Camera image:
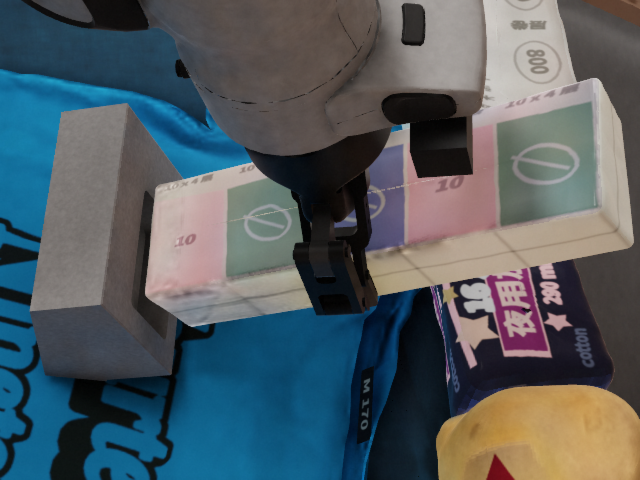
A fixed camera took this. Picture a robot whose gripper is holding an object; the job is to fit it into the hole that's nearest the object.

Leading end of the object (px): (171, 256)
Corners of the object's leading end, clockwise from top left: (153, 186), (198, 219), (188, 326), (140, 297)
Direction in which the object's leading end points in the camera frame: [-0.87, 0.18, 0.46]
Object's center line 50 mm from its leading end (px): (242, 241)
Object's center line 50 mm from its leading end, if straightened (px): (250, 248)
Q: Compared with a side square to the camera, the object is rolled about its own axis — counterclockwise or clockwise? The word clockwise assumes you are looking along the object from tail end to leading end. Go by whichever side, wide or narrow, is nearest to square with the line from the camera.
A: Clockwise
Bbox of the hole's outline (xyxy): [130, 187, 177, 341]
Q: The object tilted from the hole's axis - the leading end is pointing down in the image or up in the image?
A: Down
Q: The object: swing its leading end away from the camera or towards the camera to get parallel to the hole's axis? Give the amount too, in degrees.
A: Towards, 12°
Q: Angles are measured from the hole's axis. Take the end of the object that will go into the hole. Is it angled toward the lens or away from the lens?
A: Away from the lens
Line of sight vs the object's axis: 56°
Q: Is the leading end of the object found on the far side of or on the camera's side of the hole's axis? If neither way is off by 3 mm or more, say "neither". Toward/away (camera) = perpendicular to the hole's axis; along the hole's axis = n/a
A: Far side
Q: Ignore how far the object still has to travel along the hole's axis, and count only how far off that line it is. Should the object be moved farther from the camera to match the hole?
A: No
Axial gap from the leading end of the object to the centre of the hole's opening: 8.3 mm
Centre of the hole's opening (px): (155, 265)
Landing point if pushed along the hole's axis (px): (158, 258)
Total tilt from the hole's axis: 13°
